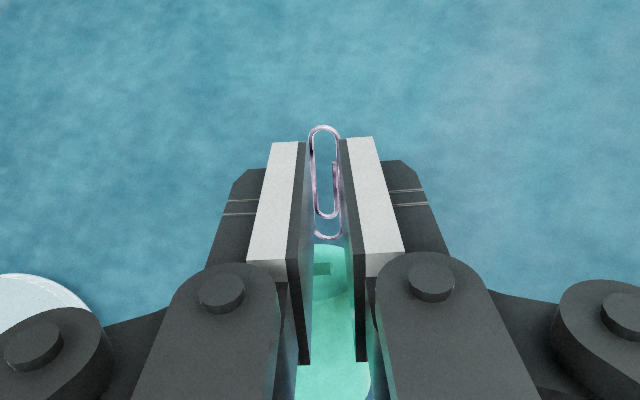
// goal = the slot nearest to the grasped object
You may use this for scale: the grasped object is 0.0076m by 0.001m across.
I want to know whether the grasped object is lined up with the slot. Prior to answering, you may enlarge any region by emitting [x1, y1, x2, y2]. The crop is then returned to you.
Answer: [240, 130, 440, 330]
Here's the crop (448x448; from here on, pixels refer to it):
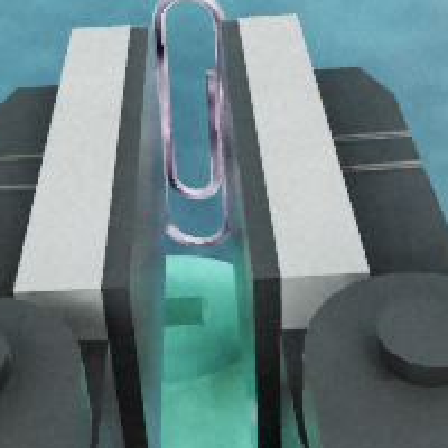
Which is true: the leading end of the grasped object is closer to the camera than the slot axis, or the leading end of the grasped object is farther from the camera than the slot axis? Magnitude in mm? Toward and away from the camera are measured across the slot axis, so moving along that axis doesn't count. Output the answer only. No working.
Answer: 1.8 mm farther
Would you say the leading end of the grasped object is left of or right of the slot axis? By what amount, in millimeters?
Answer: 5.6 mm right
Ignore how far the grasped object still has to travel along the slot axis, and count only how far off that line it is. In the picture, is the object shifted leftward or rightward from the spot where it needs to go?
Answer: It's shifted rightward.
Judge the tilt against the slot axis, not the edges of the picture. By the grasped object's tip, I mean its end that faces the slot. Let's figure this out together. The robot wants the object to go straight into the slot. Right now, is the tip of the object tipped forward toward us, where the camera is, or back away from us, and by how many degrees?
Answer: Back away from us, 13 degrees.
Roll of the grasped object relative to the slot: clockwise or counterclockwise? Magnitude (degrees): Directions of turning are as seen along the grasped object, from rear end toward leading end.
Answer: 13 degrees clockwise
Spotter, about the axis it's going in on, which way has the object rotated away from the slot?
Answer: Clockwise
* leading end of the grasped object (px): (198, 246)
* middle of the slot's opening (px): (150, 313)
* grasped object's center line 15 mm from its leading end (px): (190, 123)
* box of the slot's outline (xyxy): [88, 295, 210, 331]
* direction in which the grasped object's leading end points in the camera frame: [0.06, 0.83, 0.56]
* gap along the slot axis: 6.3 mm
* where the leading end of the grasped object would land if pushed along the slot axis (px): (202, 300)
